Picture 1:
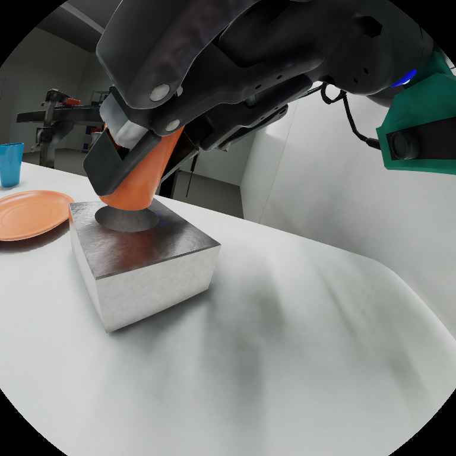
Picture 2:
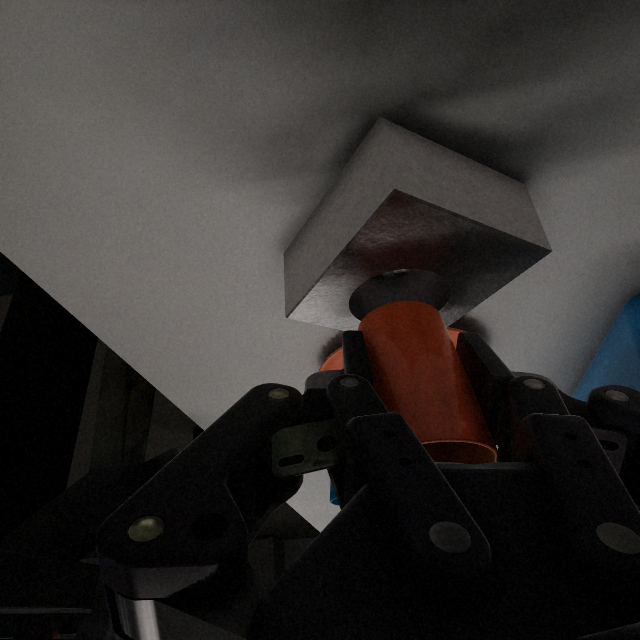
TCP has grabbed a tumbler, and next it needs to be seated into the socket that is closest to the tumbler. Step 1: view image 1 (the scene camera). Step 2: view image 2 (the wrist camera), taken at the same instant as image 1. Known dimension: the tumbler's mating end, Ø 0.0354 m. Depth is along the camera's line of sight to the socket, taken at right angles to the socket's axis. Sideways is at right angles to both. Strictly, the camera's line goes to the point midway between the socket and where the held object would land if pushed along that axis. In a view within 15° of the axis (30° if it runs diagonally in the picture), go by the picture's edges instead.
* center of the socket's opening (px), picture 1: (126, 215)
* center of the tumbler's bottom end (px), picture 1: (124, 198)
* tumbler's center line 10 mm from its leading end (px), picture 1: (128, 181)
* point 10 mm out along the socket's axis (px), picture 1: (128, 198)
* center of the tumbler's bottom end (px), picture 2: (399, 326)
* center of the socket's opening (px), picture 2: (399, 300)
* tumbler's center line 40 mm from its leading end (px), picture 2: (420, 429)
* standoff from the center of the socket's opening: 9 mm
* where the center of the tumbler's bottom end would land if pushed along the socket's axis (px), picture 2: (395, 305)
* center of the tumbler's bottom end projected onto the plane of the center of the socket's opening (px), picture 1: (123, 213)

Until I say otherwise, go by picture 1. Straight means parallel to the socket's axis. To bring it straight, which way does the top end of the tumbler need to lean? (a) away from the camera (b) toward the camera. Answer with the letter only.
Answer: a

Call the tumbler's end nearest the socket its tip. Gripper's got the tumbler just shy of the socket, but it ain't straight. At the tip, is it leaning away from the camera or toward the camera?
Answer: Away

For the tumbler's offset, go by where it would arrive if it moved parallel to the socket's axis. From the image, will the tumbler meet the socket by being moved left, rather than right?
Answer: No

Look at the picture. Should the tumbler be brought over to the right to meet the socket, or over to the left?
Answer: right

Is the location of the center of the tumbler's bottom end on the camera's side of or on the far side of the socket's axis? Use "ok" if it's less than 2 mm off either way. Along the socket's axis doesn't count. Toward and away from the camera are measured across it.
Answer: far side

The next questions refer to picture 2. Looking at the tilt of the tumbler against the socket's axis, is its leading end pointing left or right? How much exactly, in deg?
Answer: left, 1°

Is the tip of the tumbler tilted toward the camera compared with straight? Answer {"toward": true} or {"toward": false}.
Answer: {"toward": false}

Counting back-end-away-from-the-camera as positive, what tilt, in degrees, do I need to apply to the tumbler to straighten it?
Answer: 6 degrees
